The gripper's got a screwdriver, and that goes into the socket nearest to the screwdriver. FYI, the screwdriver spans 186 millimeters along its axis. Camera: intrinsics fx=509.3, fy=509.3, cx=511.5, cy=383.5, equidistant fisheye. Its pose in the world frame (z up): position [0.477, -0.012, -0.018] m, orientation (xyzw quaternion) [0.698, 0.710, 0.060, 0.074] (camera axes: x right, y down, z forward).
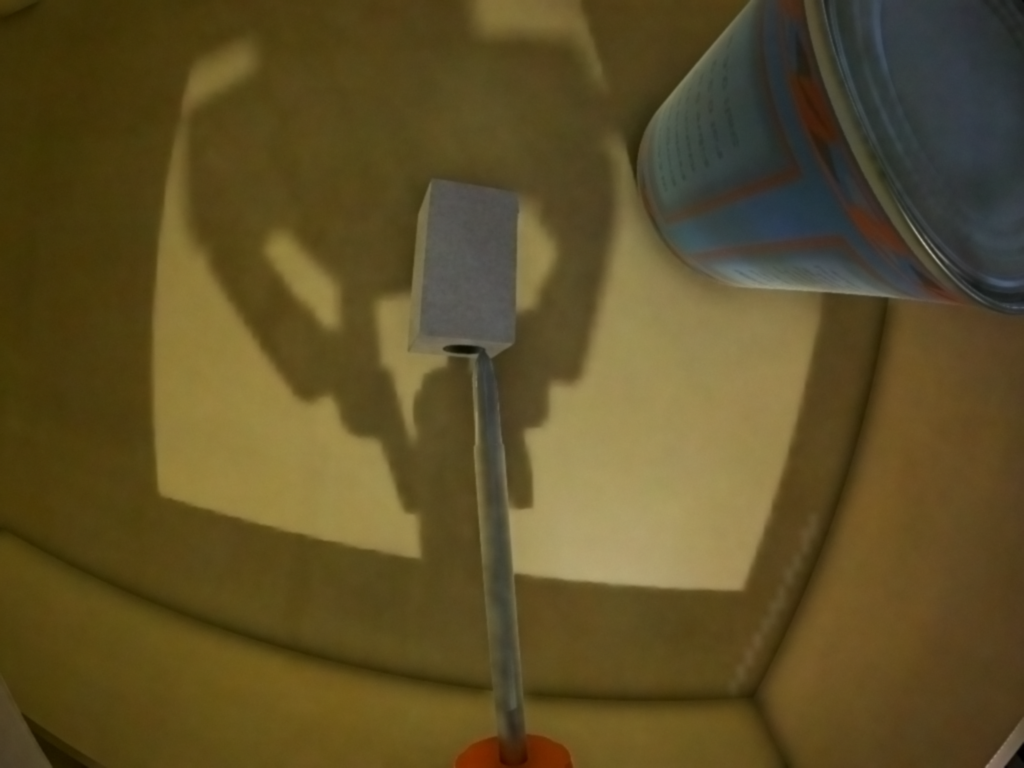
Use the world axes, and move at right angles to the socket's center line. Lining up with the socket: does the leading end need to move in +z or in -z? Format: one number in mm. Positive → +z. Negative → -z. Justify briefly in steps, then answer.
Move right ≈ -4.3 mm, along [0.03, 1.00, -0.09]
Move away from the camera ≈ -0.3 mm, along [0.33, -0.10, -0.94]
z: -4.3 × -0.09 + -0.3 × -0.94 = 0.7 mm
Final answer: 0.7
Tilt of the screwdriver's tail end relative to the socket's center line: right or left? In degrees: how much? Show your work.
Leading end at (482, 351)
50 mm back along its center line: (498, 570)
If it were straight, that would be at (477, 570)
The difference has a component of 20.6 px right
At about 4.46 px/mm, that's 20.6 / 4.46 = 4.6 mm
Its tail end leans asin(4.6 / 50) = 5° that way, so its leading end points left
Final answer: 5° right
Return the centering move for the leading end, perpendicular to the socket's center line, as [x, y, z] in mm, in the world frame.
[-0.2, -4.2, 0.7]
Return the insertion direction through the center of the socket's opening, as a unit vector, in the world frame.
[-0.94, 0.00, -0.34]
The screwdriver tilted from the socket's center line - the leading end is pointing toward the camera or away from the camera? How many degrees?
2° away
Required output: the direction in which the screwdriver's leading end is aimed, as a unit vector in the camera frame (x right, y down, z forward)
[-0.07, -0.98, 0.17]
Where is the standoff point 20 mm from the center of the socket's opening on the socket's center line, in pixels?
(461, 437)
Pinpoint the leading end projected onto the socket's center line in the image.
(464, 350)
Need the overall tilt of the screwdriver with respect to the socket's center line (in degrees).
6
